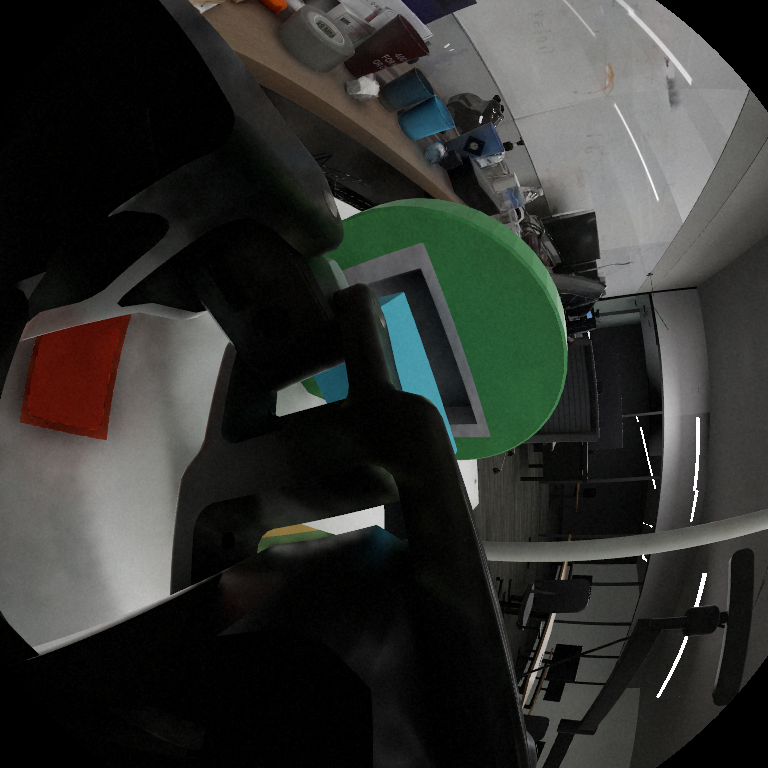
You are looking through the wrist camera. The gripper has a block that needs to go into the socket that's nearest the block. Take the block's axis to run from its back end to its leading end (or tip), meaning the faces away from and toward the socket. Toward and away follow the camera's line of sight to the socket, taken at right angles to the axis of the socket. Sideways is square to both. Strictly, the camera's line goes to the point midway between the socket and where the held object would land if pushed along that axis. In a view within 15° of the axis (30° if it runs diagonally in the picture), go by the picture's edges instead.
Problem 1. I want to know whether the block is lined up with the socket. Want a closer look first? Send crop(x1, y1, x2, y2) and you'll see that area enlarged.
crop(230, 180, 590, 540)
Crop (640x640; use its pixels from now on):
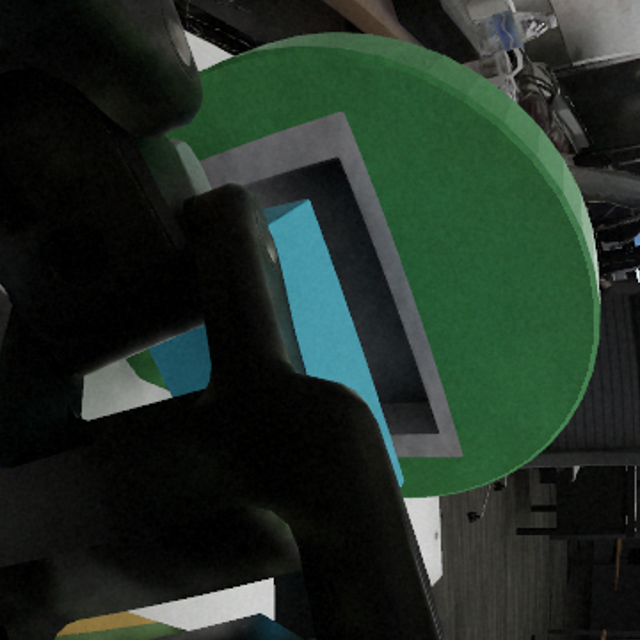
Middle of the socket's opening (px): (321, 321)
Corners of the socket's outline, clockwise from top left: (190, 202), (338, 156), (439, 433), (308, 435)
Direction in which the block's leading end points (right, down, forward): [0.55, -0.53, 0.64]
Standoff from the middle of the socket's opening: 13.0 mm
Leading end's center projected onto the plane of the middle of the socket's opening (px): (322, 322)
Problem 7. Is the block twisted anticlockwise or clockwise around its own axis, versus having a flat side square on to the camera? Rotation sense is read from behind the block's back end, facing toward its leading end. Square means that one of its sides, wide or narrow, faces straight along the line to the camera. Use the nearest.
Clockwise
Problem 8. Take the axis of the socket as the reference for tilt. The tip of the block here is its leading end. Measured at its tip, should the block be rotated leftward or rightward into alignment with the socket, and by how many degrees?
Leftward, 9°
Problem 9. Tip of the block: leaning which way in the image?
Right
